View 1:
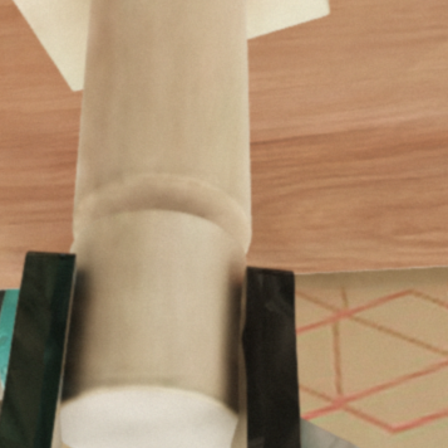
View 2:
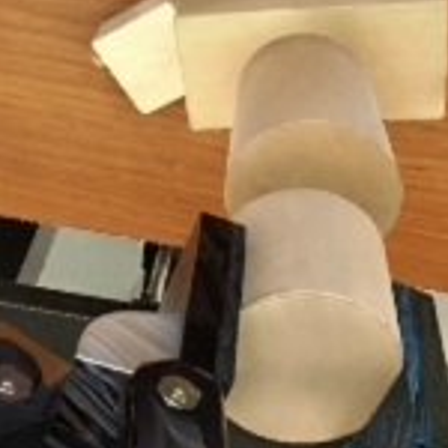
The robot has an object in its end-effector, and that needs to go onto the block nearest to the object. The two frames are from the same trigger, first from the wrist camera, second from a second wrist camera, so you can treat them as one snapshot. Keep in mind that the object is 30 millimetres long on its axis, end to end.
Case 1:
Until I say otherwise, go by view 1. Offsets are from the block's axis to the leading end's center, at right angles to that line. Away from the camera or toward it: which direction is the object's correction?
Away from the camera.

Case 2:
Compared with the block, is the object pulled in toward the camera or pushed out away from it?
Pulled in
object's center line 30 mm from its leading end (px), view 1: [146, 430]
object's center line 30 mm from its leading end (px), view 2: [303, 374]
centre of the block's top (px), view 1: [161, 237]
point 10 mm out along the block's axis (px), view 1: [159, 283]
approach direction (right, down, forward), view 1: [0.03, -0.77, 0.63]
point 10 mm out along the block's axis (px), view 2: [312, 234]
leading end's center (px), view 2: [300, 260]
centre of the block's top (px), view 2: [312, 200]
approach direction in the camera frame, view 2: [0.04, -0.62, 0.79]

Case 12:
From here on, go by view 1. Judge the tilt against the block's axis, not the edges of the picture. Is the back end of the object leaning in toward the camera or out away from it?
away
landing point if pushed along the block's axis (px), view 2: [301, 226]
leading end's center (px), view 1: [158, 258]
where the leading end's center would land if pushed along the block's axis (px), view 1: [161, 214]
